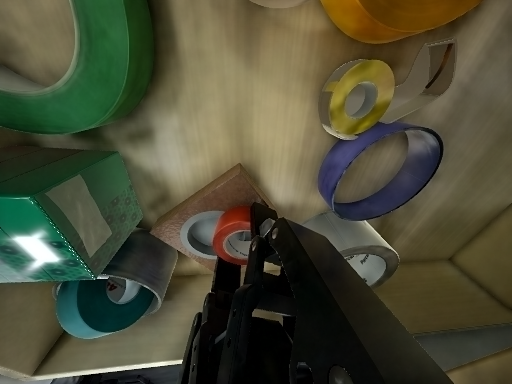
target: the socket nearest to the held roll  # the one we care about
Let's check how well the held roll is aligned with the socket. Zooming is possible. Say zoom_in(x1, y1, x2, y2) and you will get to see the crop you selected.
zoom_in(130, 90, 350, 310)
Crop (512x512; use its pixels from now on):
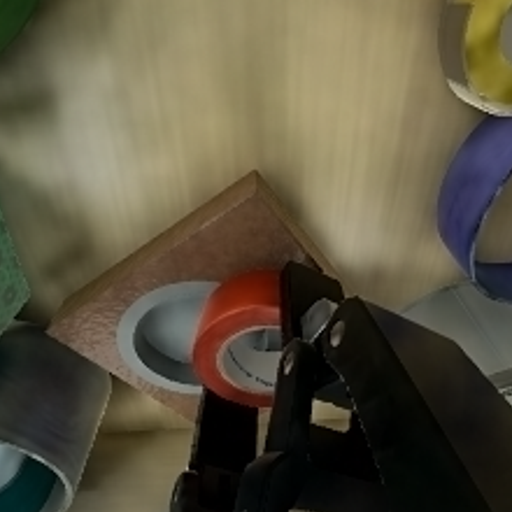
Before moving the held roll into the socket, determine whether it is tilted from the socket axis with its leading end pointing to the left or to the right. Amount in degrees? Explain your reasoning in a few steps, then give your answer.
Leading end at [270, 323]
10 mm back along its center line: [269, 342]
If it were straight, that would be at [271, 342]
The difference has a component of 1.9 px to the left
At about 2.69 px/mm, that's 1.9 / 2.69 = 0.7 mm
Its back end leans asin(0.7 / 10) = 4° that way, so its leading end points to the right
So: right, 4°
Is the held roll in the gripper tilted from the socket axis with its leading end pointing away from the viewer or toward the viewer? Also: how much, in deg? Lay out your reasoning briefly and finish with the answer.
If it were straight, the held roll would be seen about 45° from end-on
It's seen about 45° from end-on
Its back end leans 45 - 45 = 0°
So: 0°
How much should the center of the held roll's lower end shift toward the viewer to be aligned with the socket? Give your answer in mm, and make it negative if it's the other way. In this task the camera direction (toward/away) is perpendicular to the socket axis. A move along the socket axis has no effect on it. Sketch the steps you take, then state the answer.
Leading end at [270, 323], socket at [202, 344]
Gap along the axis ≈ 4.8 mm
Pushed straight in, it lands at [269, 314]
Its miss has a component of 29.3 px toward the viewer
Scale that way ≈ 1.74 px/mm
Offset = 29.3 / 1.74 = 16.8 mm
So: -16.8
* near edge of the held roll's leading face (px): [275, 268]
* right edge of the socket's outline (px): [267, 343]
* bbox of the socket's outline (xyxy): [133, 294, 267, 385]
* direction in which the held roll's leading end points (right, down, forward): [-0.03, -0.53, 0.85]
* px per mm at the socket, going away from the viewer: 1.7
